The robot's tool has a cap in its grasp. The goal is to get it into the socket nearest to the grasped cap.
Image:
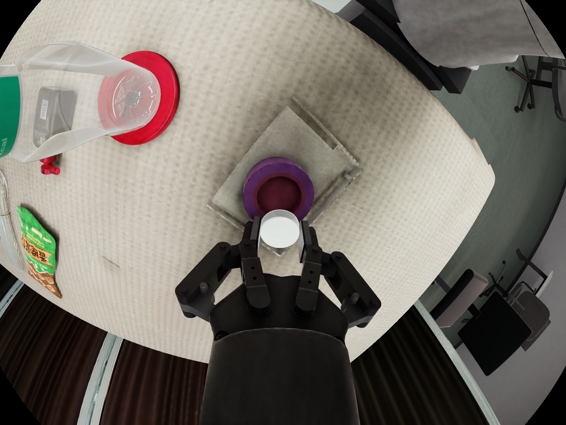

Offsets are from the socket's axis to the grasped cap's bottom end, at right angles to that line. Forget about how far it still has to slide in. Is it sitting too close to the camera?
No

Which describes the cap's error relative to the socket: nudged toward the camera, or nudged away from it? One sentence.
It's nudged away from the camera.

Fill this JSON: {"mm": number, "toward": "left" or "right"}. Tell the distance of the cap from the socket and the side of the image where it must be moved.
{"mm": 6.8, "toward": "right"}

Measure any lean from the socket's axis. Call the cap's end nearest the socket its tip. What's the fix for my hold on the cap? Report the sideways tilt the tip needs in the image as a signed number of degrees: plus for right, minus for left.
-10°

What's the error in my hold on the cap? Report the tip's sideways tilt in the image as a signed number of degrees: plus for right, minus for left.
10°
